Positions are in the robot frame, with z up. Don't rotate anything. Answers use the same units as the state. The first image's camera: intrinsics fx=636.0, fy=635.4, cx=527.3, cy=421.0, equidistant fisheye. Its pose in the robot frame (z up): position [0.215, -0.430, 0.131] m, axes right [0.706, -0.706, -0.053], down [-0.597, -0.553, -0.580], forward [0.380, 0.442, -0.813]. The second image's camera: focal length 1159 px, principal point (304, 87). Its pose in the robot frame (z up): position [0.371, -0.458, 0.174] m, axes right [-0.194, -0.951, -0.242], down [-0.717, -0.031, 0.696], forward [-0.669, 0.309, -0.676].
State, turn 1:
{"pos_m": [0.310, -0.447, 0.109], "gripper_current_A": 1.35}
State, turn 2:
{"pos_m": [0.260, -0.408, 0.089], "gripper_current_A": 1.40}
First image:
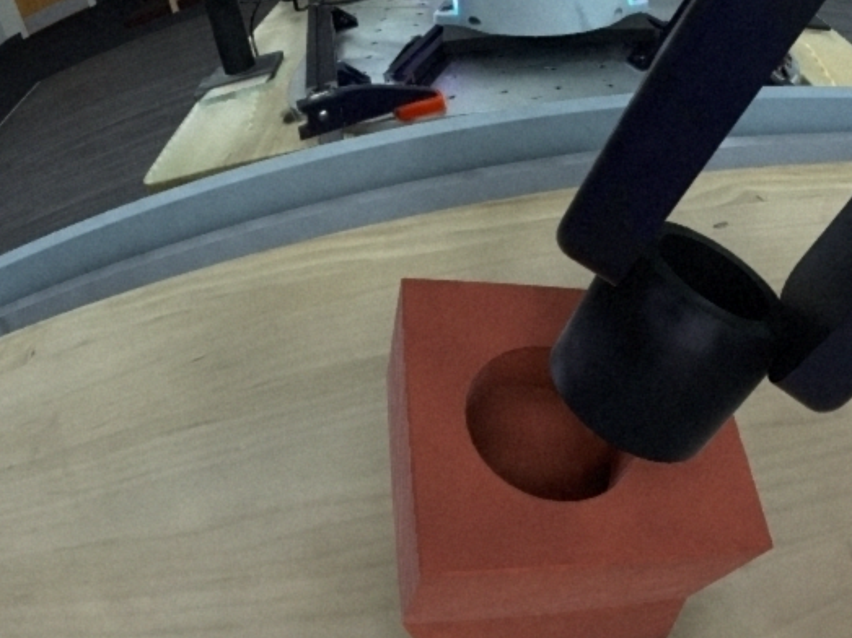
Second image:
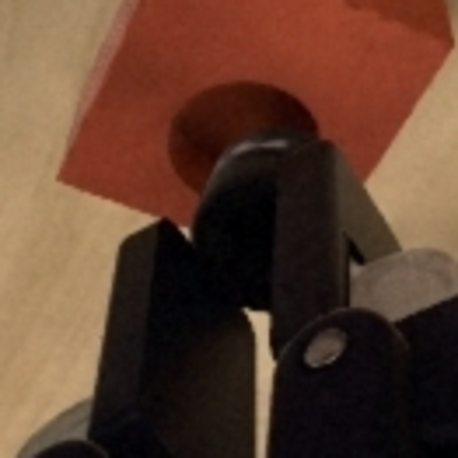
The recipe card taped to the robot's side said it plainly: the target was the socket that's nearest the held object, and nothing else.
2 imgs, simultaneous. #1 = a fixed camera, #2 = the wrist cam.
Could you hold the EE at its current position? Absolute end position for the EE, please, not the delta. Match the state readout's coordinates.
[0.260, -0.408, 0.089]
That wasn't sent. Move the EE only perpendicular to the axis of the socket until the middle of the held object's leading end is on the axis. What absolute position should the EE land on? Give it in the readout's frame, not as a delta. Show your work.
Now at [0.260, -0.408, 0.089]
Move by [-0.001, 0.006, 0.002]
x: 0.260 - 0.001 = 0.259
y: -0.408 + 0.006 = -0.402
z: 0.089 + 0.002 = 0.091
Answer: [0.259, -0.402, 0.091]
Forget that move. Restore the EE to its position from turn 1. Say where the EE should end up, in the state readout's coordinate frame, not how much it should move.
[0.310, -0.447, 0.109]
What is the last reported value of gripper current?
1.40 A
